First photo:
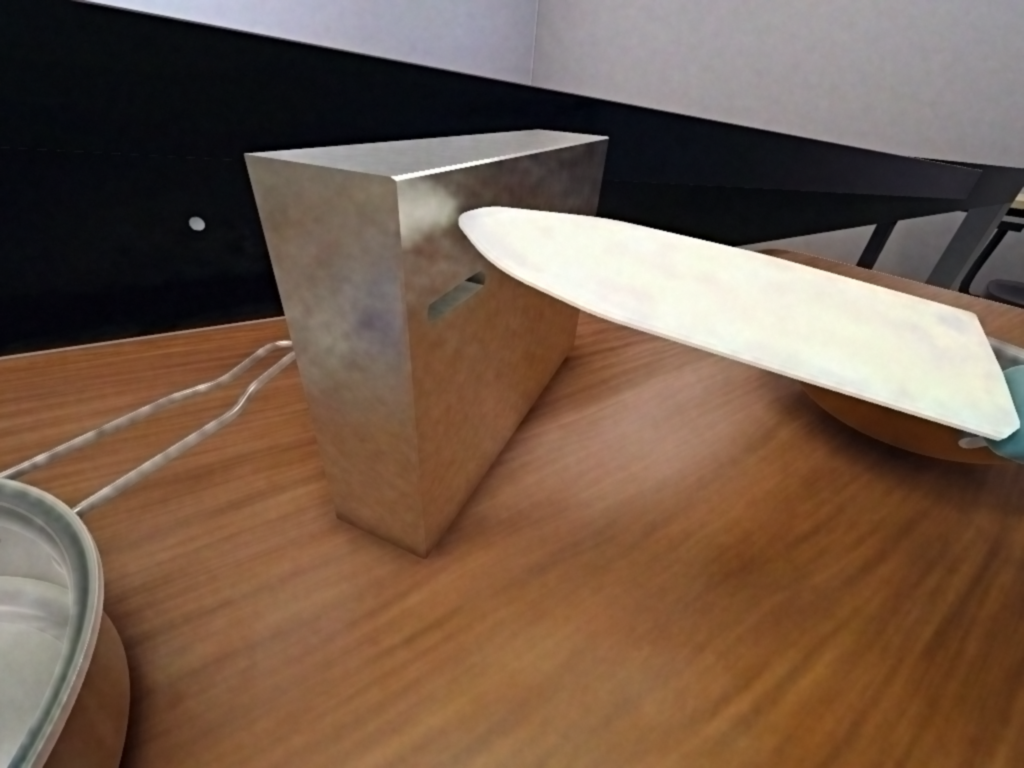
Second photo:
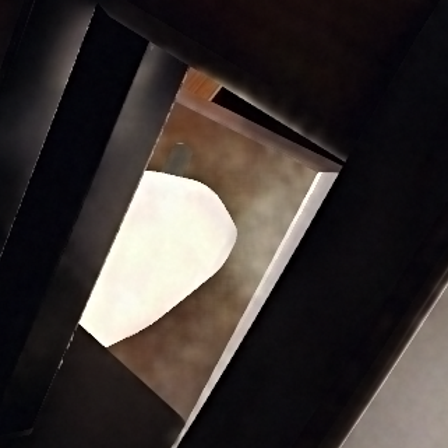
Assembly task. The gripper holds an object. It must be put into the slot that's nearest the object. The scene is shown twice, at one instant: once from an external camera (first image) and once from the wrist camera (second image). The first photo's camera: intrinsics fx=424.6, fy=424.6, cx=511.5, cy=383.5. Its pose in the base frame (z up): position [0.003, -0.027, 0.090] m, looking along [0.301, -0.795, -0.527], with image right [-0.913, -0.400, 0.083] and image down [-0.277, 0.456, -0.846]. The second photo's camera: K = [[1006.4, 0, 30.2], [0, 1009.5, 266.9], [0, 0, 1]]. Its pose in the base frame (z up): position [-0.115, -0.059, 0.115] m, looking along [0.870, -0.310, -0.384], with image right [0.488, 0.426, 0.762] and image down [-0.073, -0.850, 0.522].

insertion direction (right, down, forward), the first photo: [-0.91, -0.28, 0.30]
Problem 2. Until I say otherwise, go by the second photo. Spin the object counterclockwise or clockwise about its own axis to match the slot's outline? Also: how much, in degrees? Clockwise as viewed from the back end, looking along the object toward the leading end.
clockwise, 18°
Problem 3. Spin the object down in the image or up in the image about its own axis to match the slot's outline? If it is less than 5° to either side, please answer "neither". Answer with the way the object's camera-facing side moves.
down
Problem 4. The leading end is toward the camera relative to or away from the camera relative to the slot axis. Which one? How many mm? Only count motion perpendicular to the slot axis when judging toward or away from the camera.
toward, 12.7 mm
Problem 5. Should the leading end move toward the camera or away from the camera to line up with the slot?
away
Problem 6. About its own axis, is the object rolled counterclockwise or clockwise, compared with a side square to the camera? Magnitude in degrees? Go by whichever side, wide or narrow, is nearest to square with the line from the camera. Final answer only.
clockwise, 19°
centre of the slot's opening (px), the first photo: (459, 294)
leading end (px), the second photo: (233, 236)
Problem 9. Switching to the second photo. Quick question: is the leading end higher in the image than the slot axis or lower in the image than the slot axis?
lower
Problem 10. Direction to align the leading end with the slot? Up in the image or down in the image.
up
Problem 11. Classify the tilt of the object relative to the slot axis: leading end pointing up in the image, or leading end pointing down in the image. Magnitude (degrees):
up, 1°
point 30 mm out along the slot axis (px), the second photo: (76, 207)
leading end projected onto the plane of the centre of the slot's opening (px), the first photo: (454, 216)
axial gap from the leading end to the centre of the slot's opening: 1.1 mm
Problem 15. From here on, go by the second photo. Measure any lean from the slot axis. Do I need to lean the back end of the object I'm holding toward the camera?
Yes.
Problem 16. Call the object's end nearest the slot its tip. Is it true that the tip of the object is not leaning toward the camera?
No
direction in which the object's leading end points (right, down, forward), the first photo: [-0.93, -0.34, 0.10]
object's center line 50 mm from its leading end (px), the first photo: (764, 317)
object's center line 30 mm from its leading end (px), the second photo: (121, 254)
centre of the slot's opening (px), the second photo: (158, 203)
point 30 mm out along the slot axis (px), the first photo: (619, 333)
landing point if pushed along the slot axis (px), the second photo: (235, 235)
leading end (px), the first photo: (460, 217)
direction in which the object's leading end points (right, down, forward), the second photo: [0.66, -0.11, 0.75]
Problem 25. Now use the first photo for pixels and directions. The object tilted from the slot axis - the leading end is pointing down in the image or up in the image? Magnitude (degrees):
up, 6°
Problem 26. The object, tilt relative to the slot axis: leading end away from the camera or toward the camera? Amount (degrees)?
toward, 11°
